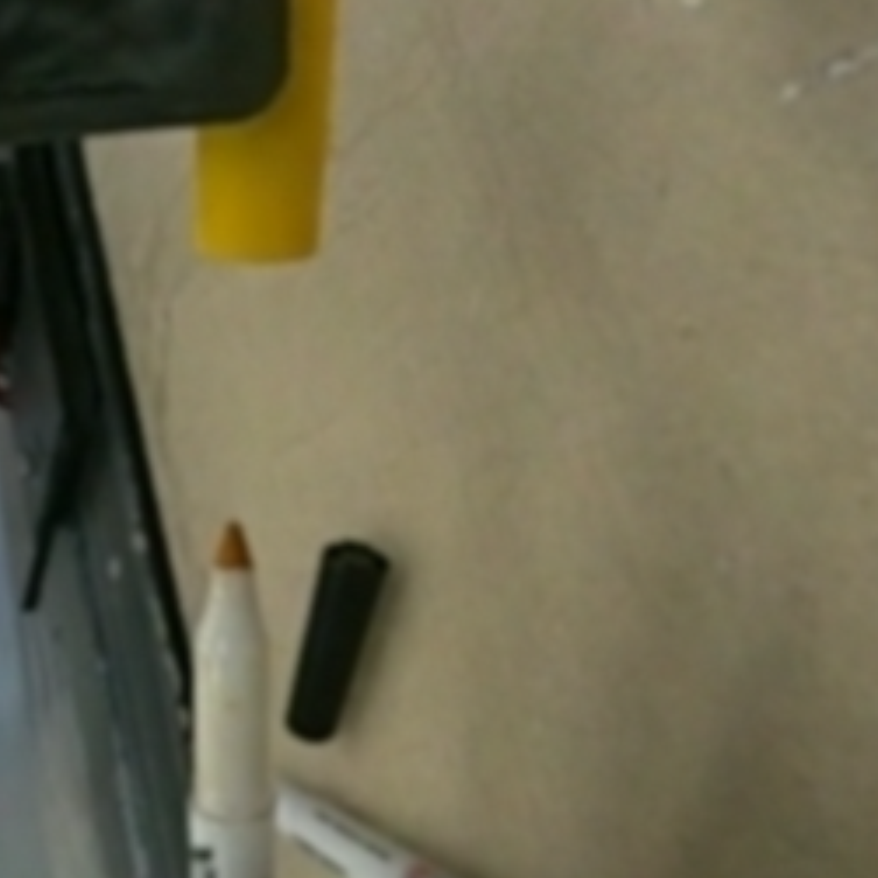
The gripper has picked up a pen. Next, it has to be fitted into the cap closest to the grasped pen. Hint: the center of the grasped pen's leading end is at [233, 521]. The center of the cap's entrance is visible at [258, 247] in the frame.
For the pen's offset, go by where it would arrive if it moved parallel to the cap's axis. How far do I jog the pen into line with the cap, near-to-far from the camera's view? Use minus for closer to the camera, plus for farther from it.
+2 mm
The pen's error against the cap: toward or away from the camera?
Toward
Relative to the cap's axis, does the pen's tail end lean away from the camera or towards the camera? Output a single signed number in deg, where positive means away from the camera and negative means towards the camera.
-6
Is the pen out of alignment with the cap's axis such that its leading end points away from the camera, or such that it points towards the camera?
Away
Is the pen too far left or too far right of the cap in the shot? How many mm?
Left, 2 mm
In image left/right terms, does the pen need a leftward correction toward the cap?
No
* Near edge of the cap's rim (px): [258, 262]
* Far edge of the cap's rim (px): [258, 232]
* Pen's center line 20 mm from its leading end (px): [234, 694]
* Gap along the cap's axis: 27 mm
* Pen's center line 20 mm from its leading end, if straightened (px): [232, 682]
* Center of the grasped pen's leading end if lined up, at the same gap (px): [251, 510]
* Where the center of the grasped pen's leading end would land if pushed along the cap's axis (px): [238, 253]
